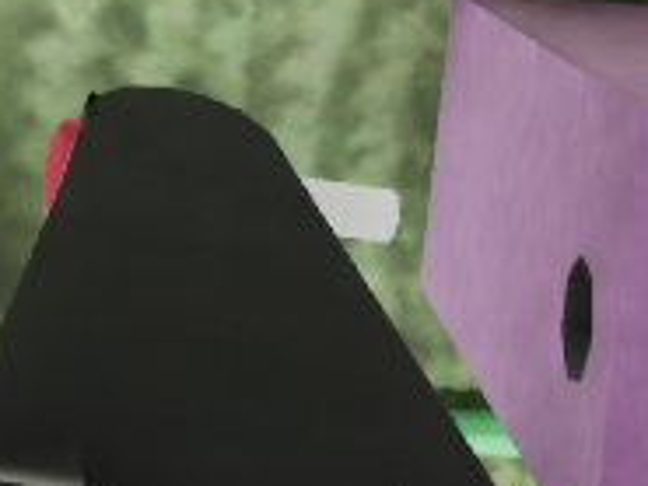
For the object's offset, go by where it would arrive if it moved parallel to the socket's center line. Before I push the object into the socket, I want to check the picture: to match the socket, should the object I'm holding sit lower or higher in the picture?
lower

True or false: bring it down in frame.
True

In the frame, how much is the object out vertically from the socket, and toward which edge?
4 mm, toward the top edge

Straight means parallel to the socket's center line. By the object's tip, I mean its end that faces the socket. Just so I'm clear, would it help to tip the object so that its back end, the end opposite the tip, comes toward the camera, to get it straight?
No

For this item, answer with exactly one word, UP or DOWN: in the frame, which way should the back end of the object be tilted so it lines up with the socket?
DOWN

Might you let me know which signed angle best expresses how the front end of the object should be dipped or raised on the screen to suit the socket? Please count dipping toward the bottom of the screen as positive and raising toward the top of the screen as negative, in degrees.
-3°

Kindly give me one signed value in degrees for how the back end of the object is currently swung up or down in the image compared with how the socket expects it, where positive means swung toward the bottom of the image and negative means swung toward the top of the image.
-3°

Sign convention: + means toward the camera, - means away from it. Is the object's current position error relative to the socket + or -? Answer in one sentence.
The error is -.
